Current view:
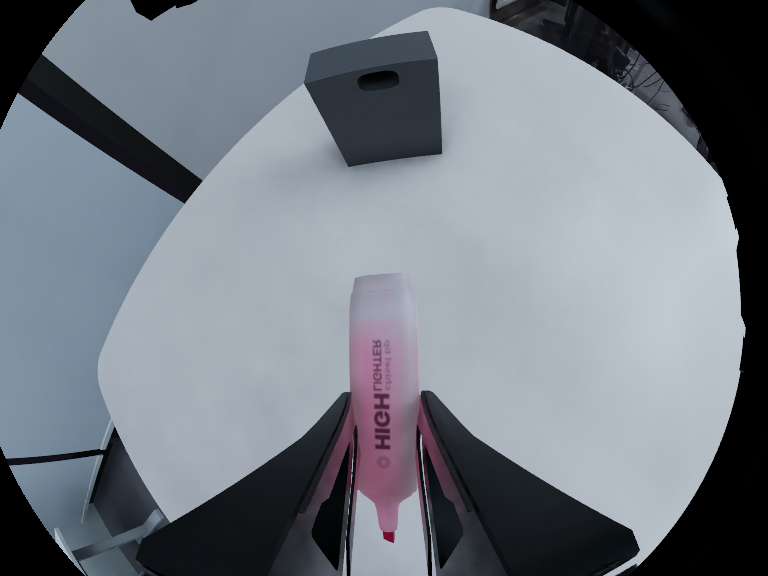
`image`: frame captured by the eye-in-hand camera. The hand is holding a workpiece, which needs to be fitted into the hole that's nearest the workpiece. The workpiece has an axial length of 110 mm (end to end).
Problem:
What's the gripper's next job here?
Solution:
Tilt the workpiece's back end 2° toward the camera, pivoting on its leading end. Move the workpiece 0.29 cm right and 1.57 cm away from the camera. Then push it straight in.
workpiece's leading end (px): (382, 276)
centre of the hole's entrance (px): (378, 81)
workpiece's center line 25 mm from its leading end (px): (384, 346)
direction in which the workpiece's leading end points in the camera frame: [-0.02, -0.98, 0.17]
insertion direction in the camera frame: [-0.05, -0.97, 0.22]
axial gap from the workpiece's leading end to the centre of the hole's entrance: 13.30 cm
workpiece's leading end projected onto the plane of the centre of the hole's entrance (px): (372, 62)
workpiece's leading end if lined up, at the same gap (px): (390, 285)
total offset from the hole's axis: 1.60 cm
